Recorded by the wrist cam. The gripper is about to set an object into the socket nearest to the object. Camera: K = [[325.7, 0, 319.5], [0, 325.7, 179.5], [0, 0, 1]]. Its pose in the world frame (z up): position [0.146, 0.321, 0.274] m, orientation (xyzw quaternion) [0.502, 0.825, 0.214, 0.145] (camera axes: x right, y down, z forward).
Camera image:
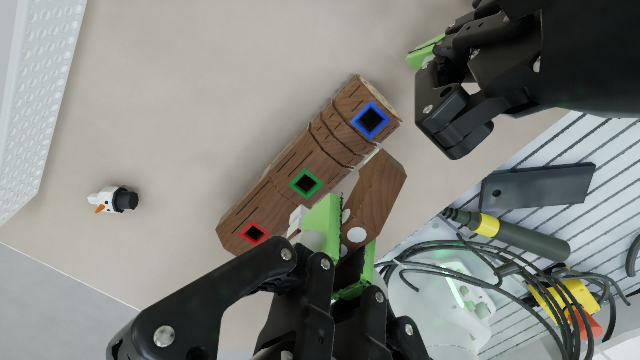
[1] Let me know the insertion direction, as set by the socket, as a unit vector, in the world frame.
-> [0.00, 0.00, -1.00]
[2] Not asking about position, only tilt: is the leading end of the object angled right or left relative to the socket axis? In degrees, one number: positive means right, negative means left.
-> 0
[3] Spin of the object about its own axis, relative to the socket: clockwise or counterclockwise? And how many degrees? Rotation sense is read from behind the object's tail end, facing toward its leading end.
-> Counterclockwise, 1°
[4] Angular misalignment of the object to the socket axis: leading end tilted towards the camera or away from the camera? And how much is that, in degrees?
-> 0°
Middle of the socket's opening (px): (305, 184)
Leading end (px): (302, 211)
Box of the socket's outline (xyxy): [293, 173, 318, 194]
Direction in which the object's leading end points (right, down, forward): [0.02, -0.49, 0.87]
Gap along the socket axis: 34.2 mm
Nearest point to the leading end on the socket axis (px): (302, 208)
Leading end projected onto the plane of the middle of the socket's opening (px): (305, 186)
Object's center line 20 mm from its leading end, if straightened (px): (300, 229)
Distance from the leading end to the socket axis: 2.1 mm
